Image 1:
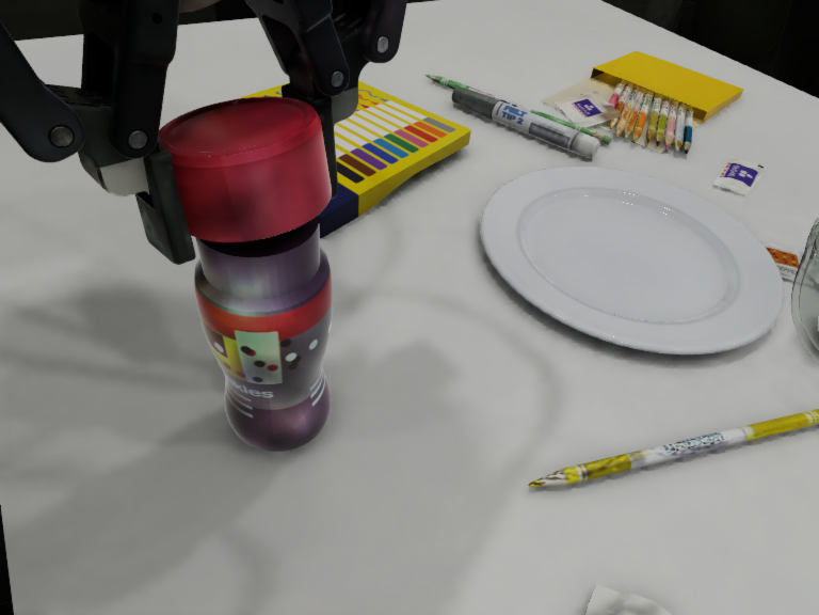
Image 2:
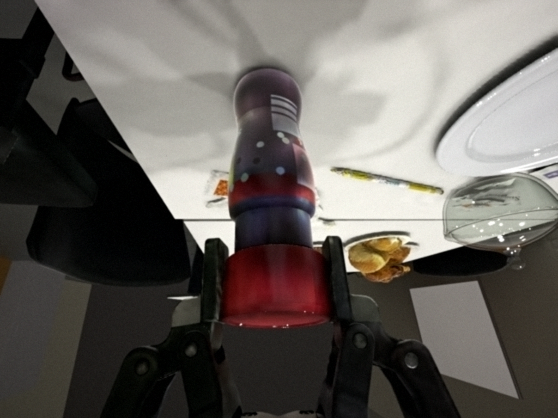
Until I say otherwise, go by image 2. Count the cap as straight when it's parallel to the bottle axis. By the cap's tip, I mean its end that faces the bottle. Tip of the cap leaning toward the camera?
No
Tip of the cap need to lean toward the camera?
Yes
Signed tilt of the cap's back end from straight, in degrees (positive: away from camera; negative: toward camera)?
-10°
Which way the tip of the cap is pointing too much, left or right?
It points too much to the right.
